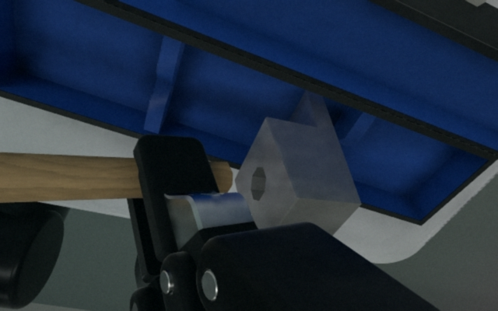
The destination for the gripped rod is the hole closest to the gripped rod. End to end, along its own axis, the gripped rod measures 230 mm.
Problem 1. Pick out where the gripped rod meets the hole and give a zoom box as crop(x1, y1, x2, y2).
crop(200, 140, 300, 240)
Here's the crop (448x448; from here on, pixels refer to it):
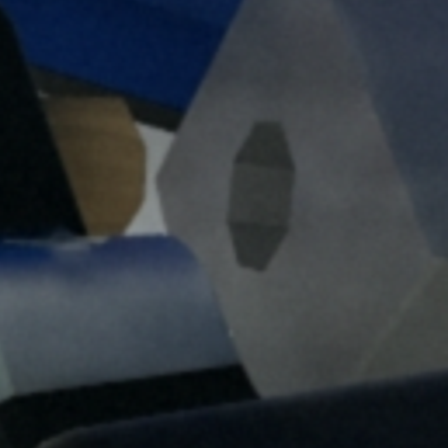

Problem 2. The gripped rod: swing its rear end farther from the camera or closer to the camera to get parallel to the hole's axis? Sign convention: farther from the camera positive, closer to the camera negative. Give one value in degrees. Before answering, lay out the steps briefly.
If it were straight, the gripped rod would be seen about 71° from end-on
It's seen about 57° from end-on
Its rear end leans 71 - 57 = 14° closer to the camera, so its leading end points farther from the camera
Answer: +14

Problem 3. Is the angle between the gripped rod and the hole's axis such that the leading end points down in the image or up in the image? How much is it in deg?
Up, 5 deg

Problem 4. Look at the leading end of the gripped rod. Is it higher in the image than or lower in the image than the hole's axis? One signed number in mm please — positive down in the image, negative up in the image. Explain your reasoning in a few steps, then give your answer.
Leading end at (110, 170), hole at (259, 195)
Gap along the axis ≈ 15.2 mm
Pushed straight in, it lands at (275, 189)
Its miss has a component of 7.5 px up in the image
Scale that way ≈ 11.39 px/mm
Offset = 7.5 / 11.39 = 0.7 mm
Answer: -0.7

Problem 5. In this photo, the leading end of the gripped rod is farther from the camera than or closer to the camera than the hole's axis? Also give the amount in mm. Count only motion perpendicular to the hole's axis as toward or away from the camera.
Closer, 3.1 mm

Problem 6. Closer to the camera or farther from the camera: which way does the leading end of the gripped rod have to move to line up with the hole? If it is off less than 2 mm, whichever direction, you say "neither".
Farther

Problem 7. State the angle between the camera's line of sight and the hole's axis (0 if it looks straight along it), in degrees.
65 deg

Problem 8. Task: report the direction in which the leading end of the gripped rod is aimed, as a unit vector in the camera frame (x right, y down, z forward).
[0.80, 0.05, 0.60]

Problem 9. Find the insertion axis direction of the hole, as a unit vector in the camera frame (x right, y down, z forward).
[0.91, 0.14, 0.39]

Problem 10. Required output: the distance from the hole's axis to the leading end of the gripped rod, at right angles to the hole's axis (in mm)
3.1 mm
